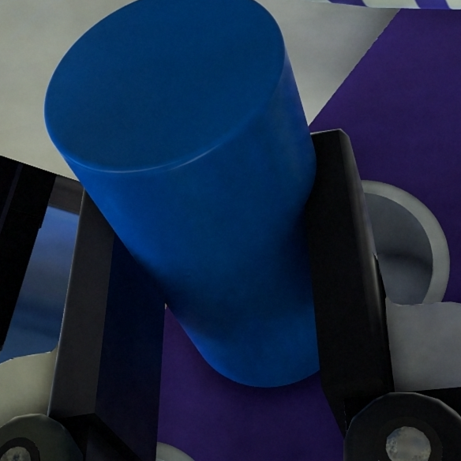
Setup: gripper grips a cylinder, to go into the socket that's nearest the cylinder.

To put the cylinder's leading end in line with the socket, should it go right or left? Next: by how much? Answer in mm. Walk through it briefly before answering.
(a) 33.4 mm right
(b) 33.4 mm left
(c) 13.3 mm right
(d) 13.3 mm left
Leading end at (270, 307), socket at (345, 265)
Gap along the axis ≈ 3.7 mm
Pushed straight in, it lands at (278, 315)
Its miss has a component of 73.1 px left
Scale that way ≈ 5.49 px/mm
Offset = 73.1 / 5.49 = 13.3 mm
Final answer: c
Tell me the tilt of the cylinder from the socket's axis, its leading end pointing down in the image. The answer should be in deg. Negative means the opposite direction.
4
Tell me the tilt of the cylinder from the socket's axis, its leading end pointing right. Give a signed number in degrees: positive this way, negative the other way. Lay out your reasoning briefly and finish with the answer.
Leading end at (270, 307)
50 mm back along its center line: (183, 125)
If it were straight, that would be at (124, 160)
The difference has a component of 58.8 px right
At about 7.33 px/mm, that's 58.8 / 7.33 = 8.0 mm
Its rear end leans asin(8.0 / 50) = 9° that way, so its leading end points left
Final answer: -9
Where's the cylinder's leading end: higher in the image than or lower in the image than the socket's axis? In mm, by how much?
Lower, 6.7 mm
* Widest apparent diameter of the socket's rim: 169 px
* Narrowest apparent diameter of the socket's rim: 151 px
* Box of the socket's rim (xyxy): [267, 192, 432, 347]
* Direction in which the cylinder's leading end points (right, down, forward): [0.31, 0.60, 0.73]
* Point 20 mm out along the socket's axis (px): (308, 213)
